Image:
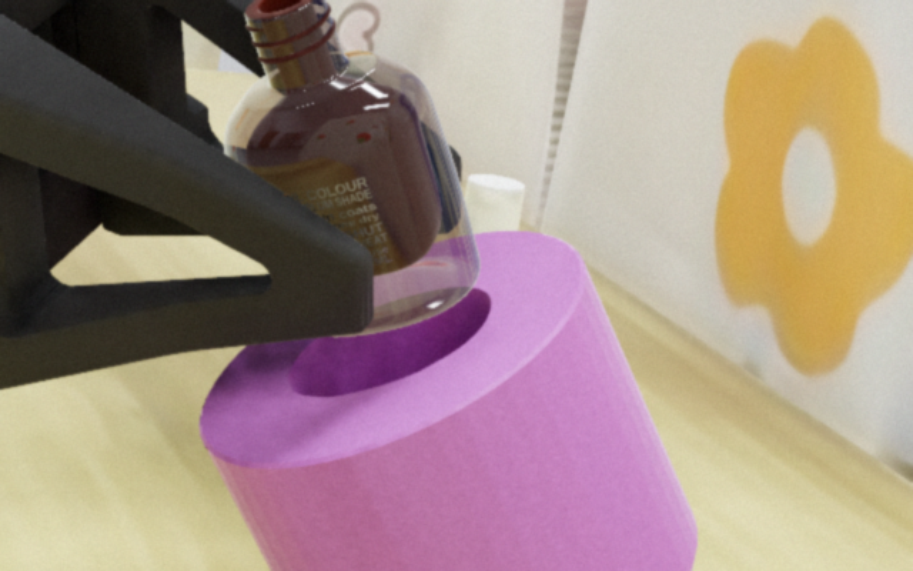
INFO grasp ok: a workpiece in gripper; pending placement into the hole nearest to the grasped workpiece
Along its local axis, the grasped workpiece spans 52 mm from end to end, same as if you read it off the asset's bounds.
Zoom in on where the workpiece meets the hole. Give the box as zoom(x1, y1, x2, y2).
zoom(70, 0, 630, 560)
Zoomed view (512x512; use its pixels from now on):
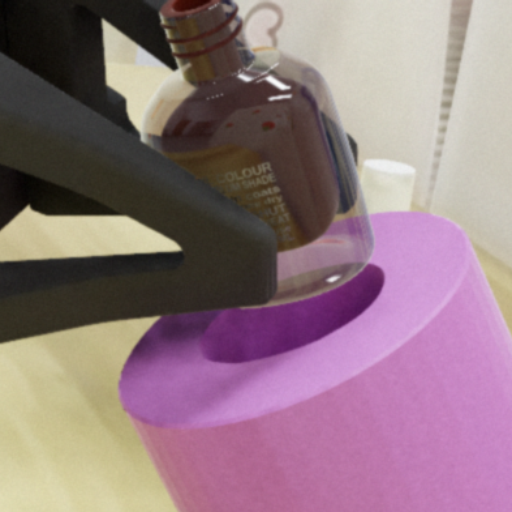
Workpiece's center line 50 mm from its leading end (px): (198, 13)
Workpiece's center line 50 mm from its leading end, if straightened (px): (170, 18)
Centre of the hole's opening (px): (291, 311)
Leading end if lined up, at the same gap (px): (272, 272)
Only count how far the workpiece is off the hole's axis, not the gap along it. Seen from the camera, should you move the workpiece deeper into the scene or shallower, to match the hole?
Deeper
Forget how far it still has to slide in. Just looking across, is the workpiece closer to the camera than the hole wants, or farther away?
closer
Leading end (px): (290, 270)
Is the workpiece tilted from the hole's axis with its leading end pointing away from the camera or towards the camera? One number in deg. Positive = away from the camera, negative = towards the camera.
4
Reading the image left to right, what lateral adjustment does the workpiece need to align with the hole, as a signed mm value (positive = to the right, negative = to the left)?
-3.0 mm
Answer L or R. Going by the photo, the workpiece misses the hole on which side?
R
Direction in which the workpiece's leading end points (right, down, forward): [0.29, 0.85, 0.45]
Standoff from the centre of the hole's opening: 8.3 mm
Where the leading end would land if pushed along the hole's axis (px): (309, 310)
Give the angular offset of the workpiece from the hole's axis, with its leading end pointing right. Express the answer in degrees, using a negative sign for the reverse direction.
-5
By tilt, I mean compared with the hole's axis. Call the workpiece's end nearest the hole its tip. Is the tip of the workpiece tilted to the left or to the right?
The tip is tilted to the left.
